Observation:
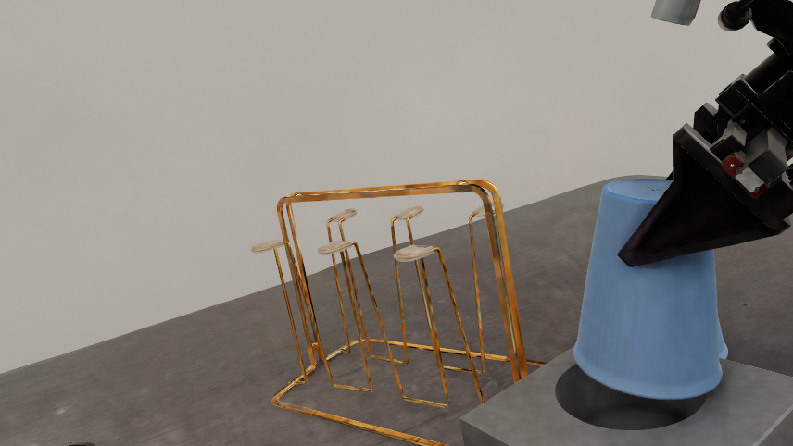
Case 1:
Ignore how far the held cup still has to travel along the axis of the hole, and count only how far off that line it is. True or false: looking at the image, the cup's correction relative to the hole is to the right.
False
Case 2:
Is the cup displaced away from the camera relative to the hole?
Yes
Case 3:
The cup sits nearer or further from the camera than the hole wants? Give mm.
Further, 12 mm.
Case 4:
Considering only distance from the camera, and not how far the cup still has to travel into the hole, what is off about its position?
It is too far from the camera
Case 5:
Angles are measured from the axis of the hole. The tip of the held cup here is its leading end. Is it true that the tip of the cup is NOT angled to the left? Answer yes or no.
no
